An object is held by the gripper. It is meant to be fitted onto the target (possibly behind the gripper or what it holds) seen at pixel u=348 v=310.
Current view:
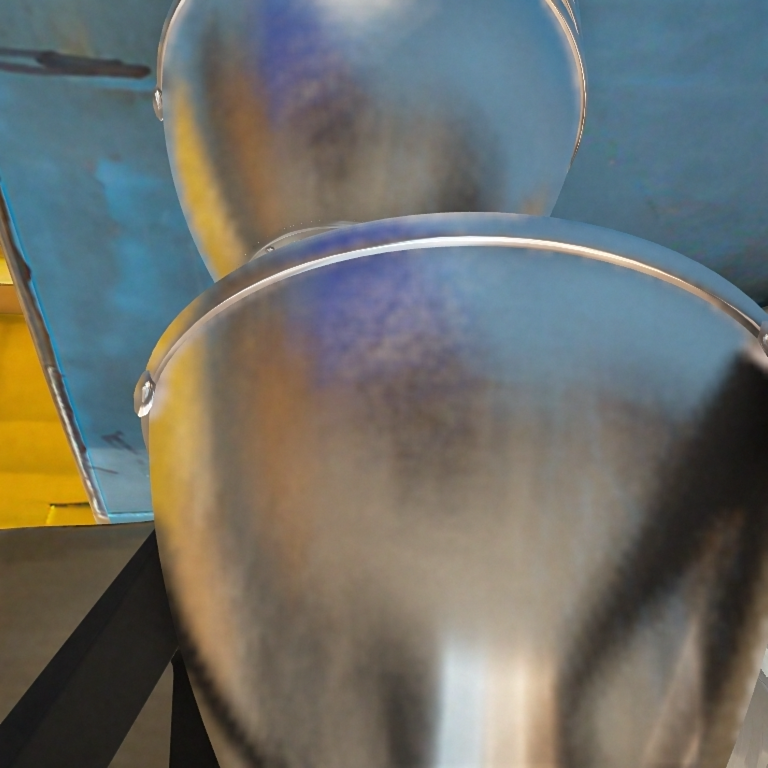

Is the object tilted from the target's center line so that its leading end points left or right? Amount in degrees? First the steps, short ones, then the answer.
Leading end at [462, 447]
30 mm back along its center line: [463, 718]
If it were straight, that would be at [458, 717]
The difference has a component of 5.2 px right
At about 10.77 px/mm, that's 5.2 / 10.77 = 0.5 mm
Its tail end leans asin(0.5 / 30) = 1° that way, so its leading end points left
Answer: left, 1 degree
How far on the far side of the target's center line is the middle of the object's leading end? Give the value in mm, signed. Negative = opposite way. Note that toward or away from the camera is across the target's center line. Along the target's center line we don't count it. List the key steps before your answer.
Leading end at [462, 447], target at [348, 310]
Gap along the axis ≈ 27.0 mm
Pushed straight on, it lands at [465, 274]
Its miss has a component of 43.6 px to the near side
Scale that way ≈ 5.09 px/mm
Offset = 43.6 / 5.09 = 8.6 mm
Answer: -8.6
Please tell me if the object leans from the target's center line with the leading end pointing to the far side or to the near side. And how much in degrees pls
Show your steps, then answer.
Leading end at [462, 447]
30 mm back along its center line: [463, 718]
If it were straight, that would be at [458, 717]
The difference has a component of 0.9 px to the far side
At about 3.53 px/mm, that's 0.9 / 3.53 = 0.3 mm
Its tail end leans asin(0.3 / 30) = 1° that way, so its leading end points to the near side
Answer: near side, 1 degree
